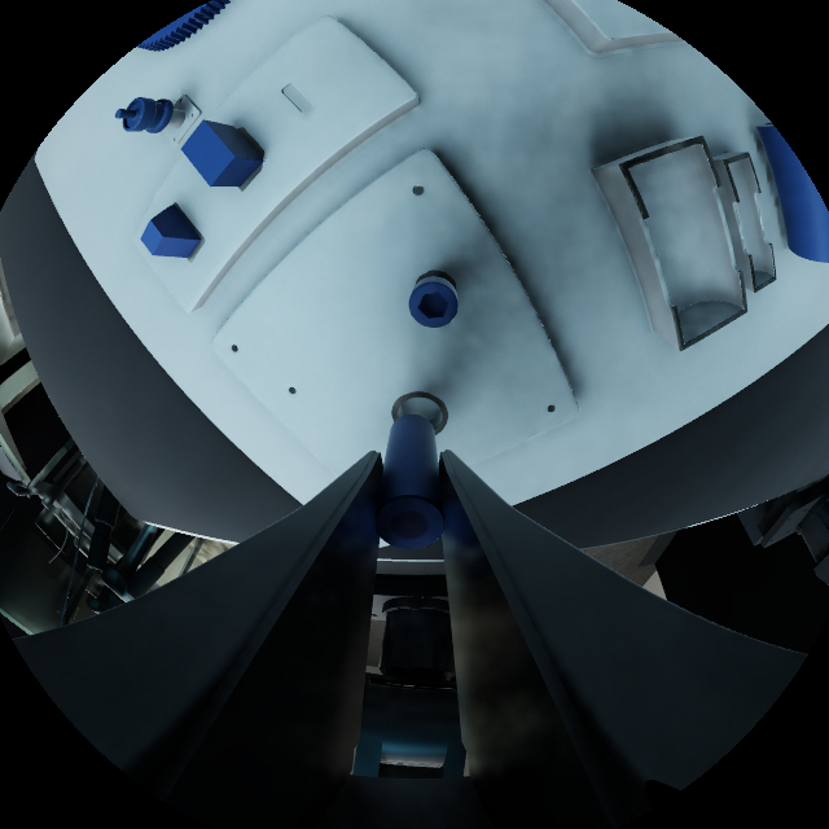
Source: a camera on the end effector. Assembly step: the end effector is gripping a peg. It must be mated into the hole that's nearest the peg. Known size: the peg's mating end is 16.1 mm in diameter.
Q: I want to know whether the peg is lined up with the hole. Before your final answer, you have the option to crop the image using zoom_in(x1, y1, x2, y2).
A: zoom_in(310, 390, 560, 640)
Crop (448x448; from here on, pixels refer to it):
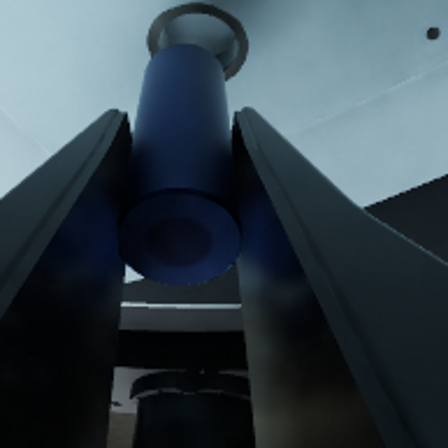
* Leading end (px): (183, 80)
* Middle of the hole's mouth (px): (198, 46)
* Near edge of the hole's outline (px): (203, 13)
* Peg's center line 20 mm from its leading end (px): (182, 128)
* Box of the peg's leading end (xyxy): [143, 42, 224, 116]
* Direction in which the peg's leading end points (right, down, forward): [0.00, -0.34, 0.94]
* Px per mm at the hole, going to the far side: 3.7
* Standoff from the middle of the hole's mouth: 11.9 mm
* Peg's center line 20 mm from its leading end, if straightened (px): (172, 153)
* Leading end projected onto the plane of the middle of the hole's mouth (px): (189, 45)
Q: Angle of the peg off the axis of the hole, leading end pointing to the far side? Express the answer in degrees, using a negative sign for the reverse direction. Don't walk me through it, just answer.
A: 16
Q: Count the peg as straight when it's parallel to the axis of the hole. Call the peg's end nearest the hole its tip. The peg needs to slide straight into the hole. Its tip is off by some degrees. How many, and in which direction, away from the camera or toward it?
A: 16 degrees, away from the camera.
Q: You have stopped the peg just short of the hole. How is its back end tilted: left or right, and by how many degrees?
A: Right, 3°
